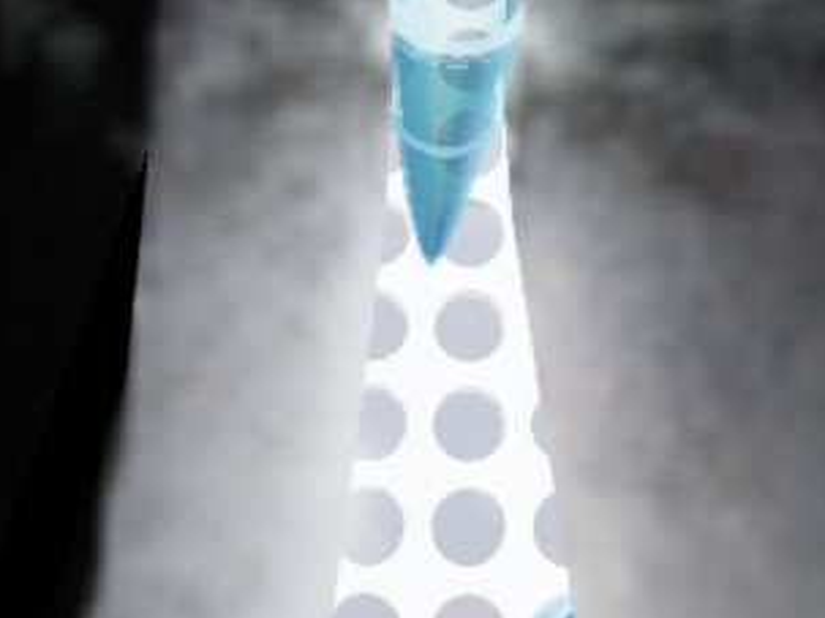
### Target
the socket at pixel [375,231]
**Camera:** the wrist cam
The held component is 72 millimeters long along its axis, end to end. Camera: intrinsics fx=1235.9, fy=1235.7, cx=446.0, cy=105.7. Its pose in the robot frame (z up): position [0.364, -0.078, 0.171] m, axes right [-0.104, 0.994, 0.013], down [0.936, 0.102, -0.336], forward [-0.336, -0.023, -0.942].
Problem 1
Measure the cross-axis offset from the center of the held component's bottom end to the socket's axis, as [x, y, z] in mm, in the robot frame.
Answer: [-3.3, -6.7, 0.0]
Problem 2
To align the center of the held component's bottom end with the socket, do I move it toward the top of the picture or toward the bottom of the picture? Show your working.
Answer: Bottom at [430, 261], socket at [375, 231]
Gap along the axis ≈ 2.8 mm
Pushed straight in, it lands at [430, 267]
Its miss has a component of 35.1 px toward the bottom of the picture
Scale that way ≈ 8.76 px/mm
Offset = 35.1 / 8.76 = 4.0 mm
Final answer: up
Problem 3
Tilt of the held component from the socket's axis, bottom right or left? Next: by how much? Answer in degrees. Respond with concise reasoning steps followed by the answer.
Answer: Bottom at [430, 261]
50 mm back along its center line: [444, 108]
If it were straight, that would be at [431, 108]
The difference has a component of 13.5 px right
At about 14.04 px/mm, that's 13.5 / 14.04 = 1.0 mm
Its top leans asin(1.0 / 50) = 1° that way, so its bottom points left
Final answer: left, 1°
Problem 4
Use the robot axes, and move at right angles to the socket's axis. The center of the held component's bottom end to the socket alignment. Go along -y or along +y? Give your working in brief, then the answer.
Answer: Move right ≈ -6.3 mm, along [-0.10, 0.99, 0.00]
Move toward the bottom of the picture ≈ -4.0 mm, along [0.99, 0.10, 0.00]
y: -6.3 × 0.99 + -4.0 × 0.1 = -6.6 mm
Final answer: -y
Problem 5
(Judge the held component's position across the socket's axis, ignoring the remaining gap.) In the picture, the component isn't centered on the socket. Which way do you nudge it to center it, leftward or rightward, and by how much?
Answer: Leftward, 6.3 mm
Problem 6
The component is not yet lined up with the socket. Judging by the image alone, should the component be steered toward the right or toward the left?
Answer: Toward the left
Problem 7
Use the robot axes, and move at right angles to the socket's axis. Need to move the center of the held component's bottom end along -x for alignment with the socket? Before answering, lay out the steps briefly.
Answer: Move right ≈ -6.3 mm, along [-0.10, 0.99, 0.00]
Move toward the bottom of the picture ≈ -4.0 mm, along [0.99, 0.10, 0.00]
x: -6.3 × -0.1 + -4.0 × 0.99 = -3.3 mm
Final answer: yes
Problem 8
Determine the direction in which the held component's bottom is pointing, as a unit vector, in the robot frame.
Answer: [0.00, -0.02, -1.00]
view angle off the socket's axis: 14°
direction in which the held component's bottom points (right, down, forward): [-0.03, 0.34, 0.94]
